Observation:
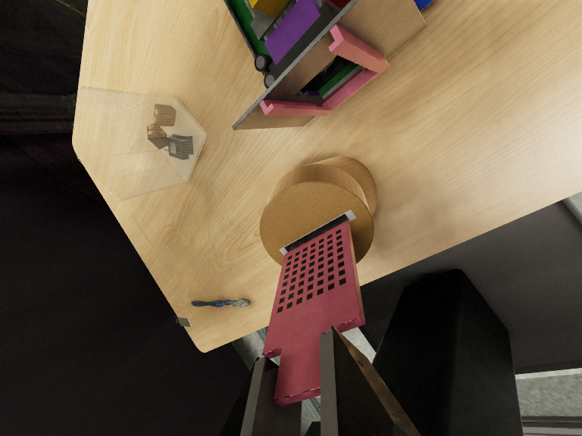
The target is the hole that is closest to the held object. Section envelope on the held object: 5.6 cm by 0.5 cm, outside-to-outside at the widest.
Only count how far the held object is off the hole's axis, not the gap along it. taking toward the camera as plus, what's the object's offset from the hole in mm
+2.6 mm
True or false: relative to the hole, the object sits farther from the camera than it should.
False
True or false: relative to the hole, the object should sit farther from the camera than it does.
True
